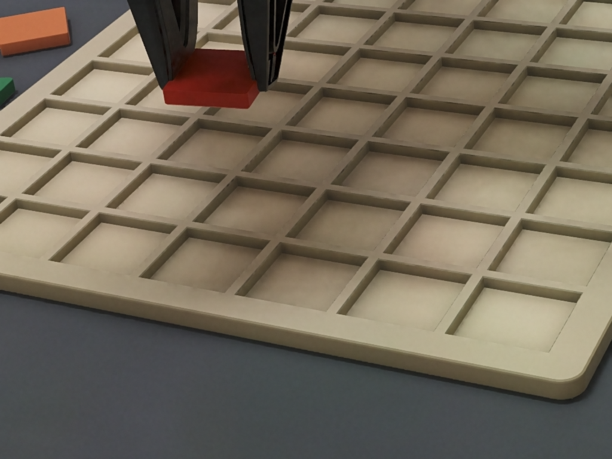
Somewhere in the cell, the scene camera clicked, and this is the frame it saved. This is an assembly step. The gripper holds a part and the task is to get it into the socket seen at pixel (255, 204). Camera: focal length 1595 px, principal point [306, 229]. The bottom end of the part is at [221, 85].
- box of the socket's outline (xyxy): [192, 176, 316, 235]
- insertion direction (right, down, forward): [0.11, 0.85, 0.52]
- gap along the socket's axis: 34 mm
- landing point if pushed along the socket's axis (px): [237, 188]
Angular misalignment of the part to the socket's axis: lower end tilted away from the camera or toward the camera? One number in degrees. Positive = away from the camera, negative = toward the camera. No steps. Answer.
1.5
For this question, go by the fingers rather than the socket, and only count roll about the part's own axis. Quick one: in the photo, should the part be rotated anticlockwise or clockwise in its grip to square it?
It should be rotated anticlockwise in its grip.
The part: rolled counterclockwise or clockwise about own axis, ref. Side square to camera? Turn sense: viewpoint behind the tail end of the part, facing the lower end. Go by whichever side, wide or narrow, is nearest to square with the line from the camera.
clockwise
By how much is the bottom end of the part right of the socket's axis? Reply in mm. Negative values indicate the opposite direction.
-4
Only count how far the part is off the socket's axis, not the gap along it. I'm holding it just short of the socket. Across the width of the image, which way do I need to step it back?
To the right.
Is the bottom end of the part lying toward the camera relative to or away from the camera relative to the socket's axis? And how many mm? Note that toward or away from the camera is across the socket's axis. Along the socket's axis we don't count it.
away, 11 mm
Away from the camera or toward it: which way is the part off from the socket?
away
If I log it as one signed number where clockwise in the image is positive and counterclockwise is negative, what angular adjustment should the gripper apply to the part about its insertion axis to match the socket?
8.2°
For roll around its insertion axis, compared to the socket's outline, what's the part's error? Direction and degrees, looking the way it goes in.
Counterclockwise 8.2°
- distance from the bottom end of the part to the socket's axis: 11 mm
